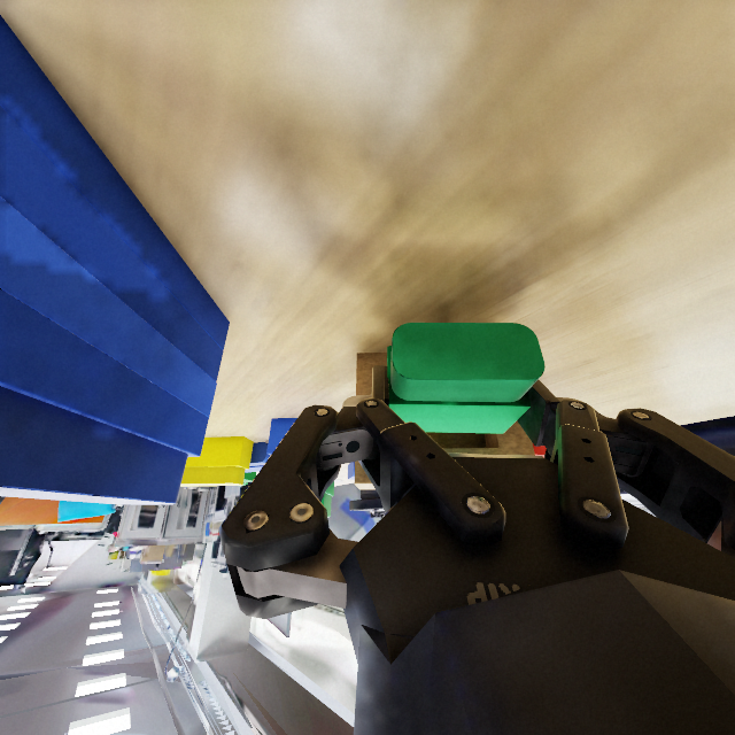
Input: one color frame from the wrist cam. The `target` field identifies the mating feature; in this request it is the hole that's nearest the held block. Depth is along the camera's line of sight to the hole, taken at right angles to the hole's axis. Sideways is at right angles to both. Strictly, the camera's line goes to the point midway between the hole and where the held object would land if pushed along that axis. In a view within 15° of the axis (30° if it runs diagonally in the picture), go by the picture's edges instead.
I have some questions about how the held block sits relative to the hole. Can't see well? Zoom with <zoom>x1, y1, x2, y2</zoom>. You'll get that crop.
<zoom>320, 280, 540, 500</zoom>
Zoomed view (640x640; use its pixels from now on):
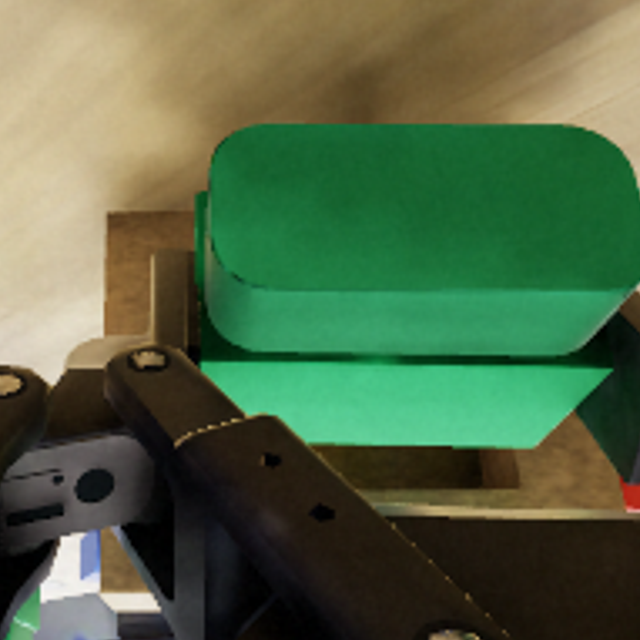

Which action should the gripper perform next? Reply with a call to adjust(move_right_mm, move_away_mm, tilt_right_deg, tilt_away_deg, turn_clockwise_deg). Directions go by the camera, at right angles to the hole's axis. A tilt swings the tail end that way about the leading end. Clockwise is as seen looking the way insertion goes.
adjust(2.0, -4.0, 1, -4, -2)
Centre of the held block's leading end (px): x=355, y=366
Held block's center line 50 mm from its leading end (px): x=411, y=234
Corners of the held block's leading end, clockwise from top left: x=193, y=292, x=508, y=296, x=536, y=448, x=192, y=440
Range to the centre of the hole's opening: 19.8 cm
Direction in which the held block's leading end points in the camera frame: [0.04, 0.50, 0.87]
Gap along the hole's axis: 14.7 mm
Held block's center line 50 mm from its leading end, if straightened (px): x=407, y=252
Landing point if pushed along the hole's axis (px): x=345, y=389
